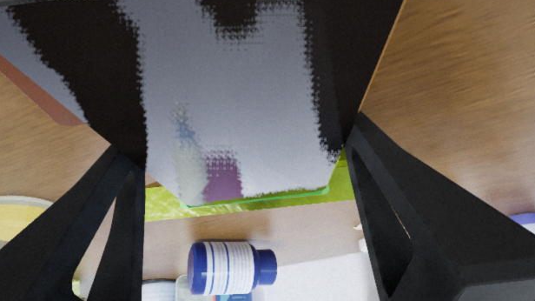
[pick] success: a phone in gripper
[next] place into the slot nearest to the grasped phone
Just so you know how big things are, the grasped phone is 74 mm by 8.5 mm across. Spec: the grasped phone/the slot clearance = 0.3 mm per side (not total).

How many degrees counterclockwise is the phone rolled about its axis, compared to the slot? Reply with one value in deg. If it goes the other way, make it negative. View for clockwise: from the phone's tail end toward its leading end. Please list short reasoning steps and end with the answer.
Across its leading end, its midline runs from (194, 199) to (318, 184)
Matched to the slot, that would run from (194, 198) to (318, 185)
So it's rolled about 1° counterclockwise
=> 1
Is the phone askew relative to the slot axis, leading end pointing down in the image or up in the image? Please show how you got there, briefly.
Leading end at (256, 191)
50 mm back along its center line: (247, 163)
If it were straight, that would be at (248, 210)
The difference has a component of 45.1 px up in the image
At about 2.48 px/mm, that's 45.1 / 2.48 = 18.2 mm
Its tail end leans asin(18.2 / 50) = 21° that way, so its leading end points down in the image
=> Down
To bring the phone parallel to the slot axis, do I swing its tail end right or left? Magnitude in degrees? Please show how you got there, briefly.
Leading end at (256, 191)
50 mm back along its center line: (247, 163)
If it were straight, that would be at (248, 210)
The difference has a component of 1.8 px left
At about 2.48 px/mm, that's 1.8 / 2.48 = 0.7 mm
Its tail end leans asin(0.7 / 50) = 1° that way, so its leading end points right
=> Right, 1°
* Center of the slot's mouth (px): (253, 192)
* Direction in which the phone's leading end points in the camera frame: [0.06, 0.34, 0.94]
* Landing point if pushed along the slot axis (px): (256, 190)
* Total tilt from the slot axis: 21°
